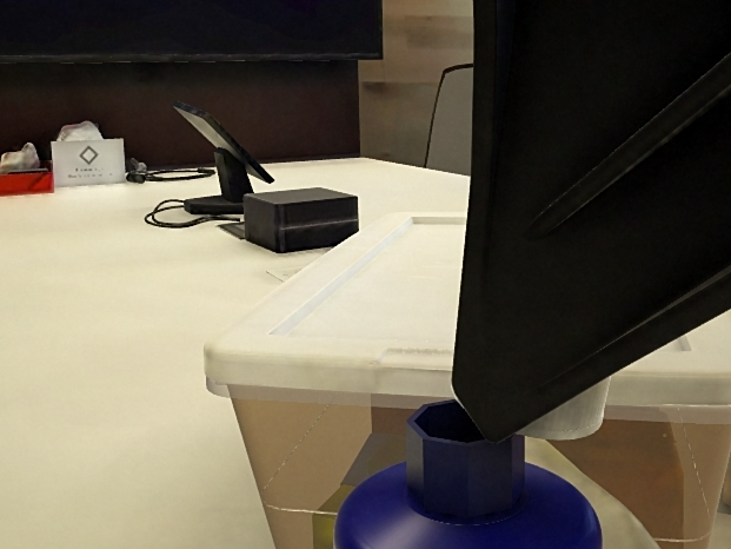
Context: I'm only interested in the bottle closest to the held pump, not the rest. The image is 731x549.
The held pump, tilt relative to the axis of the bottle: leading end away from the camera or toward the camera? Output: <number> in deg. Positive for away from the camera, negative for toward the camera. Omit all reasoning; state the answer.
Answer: 3
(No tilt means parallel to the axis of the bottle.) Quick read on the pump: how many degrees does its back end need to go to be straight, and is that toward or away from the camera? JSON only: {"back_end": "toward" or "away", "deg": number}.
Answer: {"back_end": "away", "deg": 3}
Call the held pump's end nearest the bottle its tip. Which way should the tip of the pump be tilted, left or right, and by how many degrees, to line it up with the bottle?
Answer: Right, 11 degrees
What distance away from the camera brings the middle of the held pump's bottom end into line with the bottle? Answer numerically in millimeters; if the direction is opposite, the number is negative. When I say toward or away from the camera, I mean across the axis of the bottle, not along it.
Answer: 2
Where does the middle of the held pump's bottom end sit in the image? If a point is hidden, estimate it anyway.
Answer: [525, 400]
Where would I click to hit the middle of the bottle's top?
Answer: [464, 420]
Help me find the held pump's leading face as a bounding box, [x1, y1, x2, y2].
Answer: [451, 367, 601, 440]
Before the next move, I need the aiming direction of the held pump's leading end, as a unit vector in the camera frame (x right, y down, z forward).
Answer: [-0.16, 0.97, 0.18]
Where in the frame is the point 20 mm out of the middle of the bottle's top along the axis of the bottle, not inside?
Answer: [463, 316]
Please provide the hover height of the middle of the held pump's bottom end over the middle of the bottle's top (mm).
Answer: 5 mm
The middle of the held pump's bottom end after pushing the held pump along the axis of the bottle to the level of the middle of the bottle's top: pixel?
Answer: [526, 427]
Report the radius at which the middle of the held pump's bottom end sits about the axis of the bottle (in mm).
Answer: 12 mm
